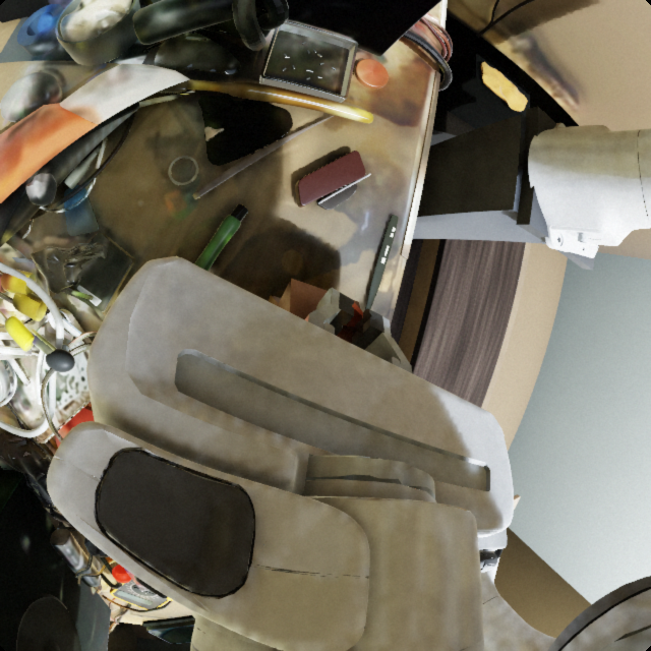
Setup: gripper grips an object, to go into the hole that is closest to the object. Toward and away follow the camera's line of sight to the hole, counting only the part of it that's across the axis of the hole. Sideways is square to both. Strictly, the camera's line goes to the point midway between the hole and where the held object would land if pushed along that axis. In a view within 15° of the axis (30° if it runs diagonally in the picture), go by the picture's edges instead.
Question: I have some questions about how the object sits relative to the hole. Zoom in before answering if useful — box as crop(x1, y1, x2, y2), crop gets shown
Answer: crop(290, 270, 400, 380)
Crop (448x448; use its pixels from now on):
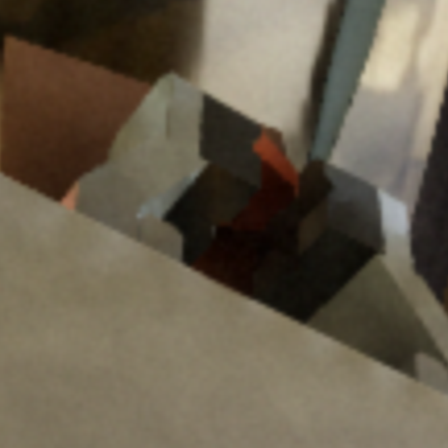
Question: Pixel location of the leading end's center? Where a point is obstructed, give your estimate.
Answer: (226, 208)
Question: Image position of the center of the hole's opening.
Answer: (242, 250)
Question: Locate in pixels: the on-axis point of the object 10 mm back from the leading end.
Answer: (261, 163)
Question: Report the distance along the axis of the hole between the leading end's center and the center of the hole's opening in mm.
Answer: 3.0 mm
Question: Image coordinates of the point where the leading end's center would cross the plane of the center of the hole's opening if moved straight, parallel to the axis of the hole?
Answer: (216, 221)
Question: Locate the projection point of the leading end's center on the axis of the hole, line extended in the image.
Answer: (252, 236)
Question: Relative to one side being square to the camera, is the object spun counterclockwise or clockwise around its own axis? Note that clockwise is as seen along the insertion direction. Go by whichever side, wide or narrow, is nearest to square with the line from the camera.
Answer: counterclockwise
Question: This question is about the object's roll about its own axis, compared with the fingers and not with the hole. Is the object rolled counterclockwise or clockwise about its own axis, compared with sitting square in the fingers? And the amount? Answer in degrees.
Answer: 1° clockwise
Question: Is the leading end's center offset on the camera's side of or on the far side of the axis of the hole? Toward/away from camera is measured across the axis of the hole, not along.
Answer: far side
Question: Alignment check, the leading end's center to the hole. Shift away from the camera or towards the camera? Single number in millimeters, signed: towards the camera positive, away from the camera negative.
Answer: 1.9
